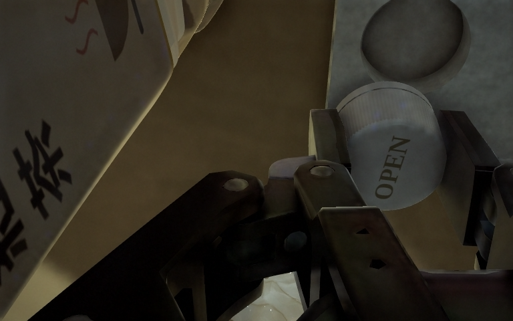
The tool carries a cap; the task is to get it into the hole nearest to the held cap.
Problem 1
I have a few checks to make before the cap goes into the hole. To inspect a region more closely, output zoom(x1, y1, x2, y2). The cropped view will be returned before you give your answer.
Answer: zoom(223, 20, 513, 310)
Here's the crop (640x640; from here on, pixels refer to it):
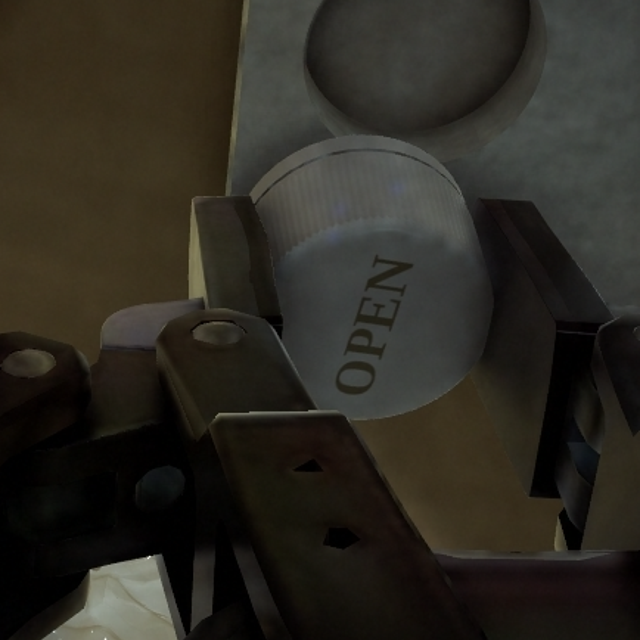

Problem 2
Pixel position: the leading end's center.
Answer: [349, 239]

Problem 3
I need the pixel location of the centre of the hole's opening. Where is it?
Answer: [423, 57]

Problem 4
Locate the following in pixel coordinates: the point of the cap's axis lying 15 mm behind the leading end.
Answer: [365, 299]

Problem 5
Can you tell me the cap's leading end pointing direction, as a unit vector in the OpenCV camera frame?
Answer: [0.04, -0.55, 0.84]

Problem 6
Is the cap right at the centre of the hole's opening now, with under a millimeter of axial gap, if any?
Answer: no

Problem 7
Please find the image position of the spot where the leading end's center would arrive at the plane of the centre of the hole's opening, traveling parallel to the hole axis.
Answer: [344, 196]

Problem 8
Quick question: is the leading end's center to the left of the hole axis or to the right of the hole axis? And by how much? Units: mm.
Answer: left, 14.1 mm

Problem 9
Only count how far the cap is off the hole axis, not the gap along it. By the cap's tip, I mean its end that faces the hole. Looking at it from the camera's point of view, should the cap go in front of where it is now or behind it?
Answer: front

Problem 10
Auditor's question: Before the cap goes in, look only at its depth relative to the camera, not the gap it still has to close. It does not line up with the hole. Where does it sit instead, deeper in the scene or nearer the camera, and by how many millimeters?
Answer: Deeper in the scene, 17.8 mm

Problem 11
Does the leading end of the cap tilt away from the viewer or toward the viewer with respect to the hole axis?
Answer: toward

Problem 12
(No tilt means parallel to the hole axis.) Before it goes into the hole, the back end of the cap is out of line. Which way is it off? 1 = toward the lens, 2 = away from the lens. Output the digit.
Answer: 2
